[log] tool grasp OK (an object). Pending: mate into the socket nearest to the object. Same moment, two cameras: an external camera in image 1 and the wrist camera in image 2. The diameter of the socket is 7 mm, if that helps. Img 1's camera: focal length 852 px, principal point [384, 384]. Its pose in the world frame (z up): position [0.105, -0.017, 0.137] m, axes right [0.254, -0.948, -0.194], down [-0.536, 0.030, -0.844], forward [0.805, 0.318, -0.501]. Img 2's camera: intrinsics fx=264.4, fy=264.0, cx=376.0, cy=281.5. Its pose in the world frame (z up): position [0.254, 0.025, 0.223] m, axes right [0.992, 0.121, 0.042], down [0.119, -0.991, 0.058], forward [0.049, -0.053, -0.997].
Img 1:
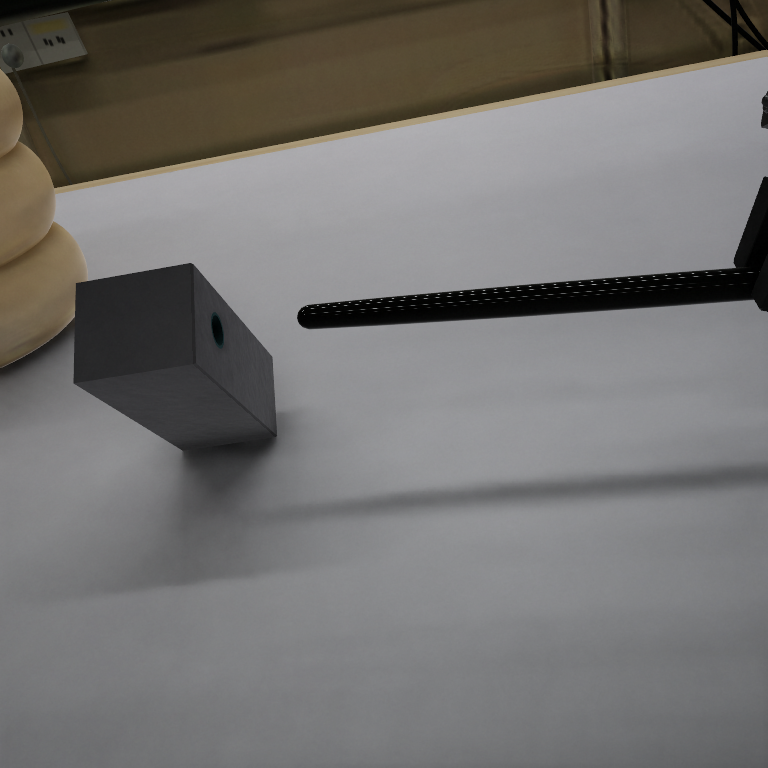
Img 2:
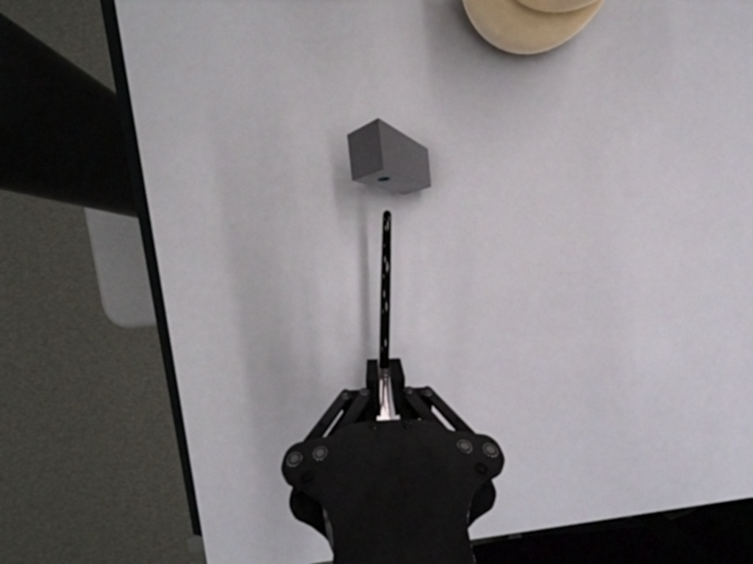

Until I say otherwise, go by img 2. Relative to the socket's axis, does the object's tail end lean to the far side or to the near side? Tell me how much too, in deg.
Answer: Far side, 1.3 deg
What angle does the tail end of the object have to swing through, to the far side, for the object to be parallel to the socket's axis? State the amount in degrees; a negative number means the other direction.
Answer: -1.3
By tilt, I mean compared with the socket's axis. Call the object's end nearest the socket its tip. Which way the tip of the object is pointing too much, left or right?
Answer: It points too much to the right.
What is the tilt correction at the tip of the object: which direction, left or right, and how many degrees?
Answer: Left, 6.9°
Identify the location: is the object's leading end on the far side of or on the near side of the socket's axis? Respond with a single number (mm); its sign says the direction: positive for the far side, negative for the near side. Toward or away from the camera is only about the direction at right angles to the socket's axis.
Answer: 0.3
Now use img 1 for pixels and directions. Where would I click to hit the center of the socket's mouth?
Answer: [217, 330]
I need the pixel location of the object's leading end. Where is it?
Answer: [297, 318]
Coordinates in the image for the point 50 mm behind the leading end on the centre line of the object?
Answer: [521, 300]
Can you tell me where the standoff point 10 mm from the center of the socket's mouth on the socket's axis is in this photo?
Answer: [259, 323]
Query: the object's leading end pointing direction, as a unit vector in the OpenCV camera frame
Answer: [-0.98, 0.06, 0.21]
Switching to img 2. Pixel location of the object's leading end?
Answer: [387, 210]
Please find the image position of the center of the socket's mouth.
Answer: [383, 179]
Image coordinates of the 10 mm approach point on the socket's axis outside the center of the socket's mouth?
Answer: [385, 195]
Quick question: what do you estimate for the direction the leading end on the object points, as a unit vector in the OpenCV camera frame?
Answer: [0.01, -1.00, -0.09]
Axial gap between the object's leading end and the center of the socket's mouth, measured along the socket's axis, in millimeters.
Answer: 18.8 mm
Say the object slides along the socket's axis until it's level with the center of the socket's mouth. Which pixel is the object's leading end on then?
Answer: [384, 179]
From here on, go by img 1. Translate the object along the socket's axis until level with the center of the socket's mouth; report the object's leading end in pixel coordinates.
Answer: [218, 331]
